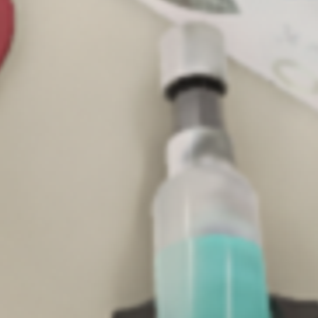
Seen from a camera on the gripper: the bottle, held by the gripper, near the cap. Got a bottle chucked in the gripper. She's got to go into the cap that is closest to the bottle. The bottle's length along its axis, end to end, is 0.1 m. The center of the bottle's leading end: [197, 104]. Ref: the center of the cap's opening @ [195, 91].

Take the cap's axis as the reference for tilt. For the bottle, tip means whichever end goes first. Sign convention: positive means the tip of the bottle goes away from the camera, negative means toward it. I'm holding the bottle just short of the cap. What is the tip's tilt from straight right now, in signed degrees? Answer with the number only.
8.5

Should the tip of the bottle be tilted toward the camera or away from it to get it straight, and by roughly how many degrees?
Toward the camera, 8.5°

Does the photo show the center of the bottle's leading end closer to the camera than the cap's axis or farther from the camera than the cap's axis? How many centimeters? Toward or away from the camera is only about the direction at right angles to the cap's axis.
Unclear from this view: somewhere between 0.5 cm closer and 0.6 cm farther. A closer look or another angle would help.

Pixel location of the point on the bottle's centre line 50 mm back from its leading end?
[205, 220]

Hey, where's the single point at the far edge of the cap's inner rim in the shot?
[196, 104]

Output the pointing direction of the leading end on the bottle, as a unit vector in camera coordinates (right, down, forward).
[-0.02, -0.90, 0.44]

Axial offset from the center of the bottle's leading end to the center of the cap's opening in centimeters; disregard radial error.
0.4 cm

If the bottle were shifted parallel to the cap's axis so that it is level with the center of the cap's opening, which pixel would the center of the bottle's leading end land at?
[196, 95]

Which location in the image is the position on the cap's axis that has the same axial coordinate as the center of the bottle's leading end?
[196, 99]
